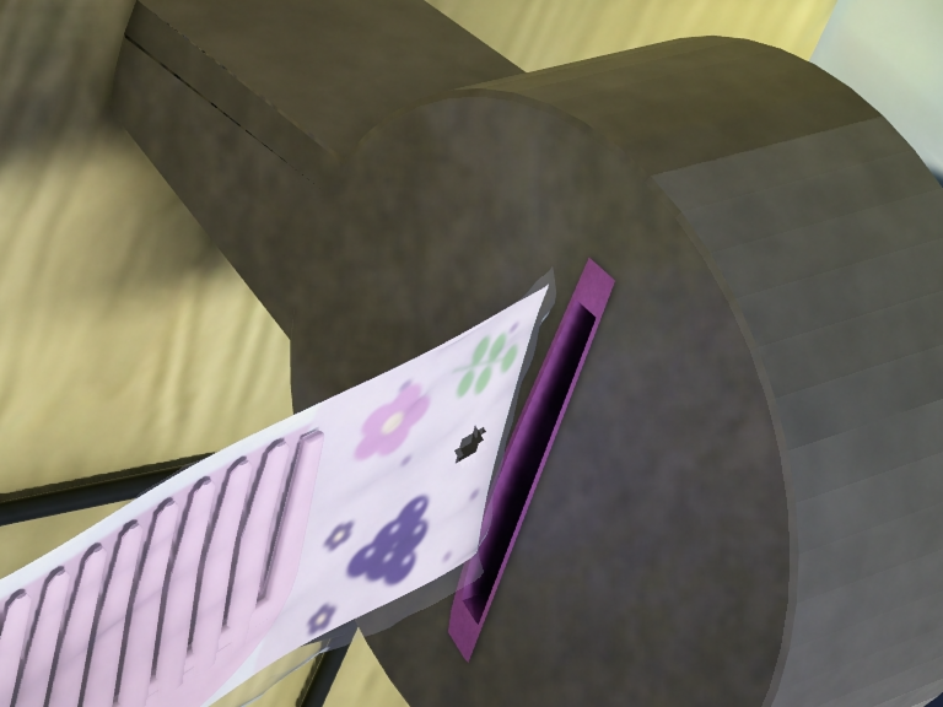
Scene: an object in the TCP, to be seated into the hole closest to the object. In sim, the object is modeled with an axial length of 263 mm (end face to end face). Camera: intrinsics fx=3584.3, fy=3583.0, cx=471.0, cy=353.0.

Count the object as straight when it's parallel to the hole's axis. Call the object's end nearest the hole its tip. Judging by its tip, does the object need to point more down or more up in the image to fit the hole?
down
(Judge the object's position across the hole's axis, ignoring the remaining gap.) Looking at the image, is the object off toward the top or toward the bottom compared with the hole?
It's off toward the top of the image.
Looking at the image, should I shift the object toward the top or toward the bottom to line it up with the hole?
Shift it toward the bottom of the image.
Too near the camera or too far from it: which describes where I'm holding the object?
Too near the camera.
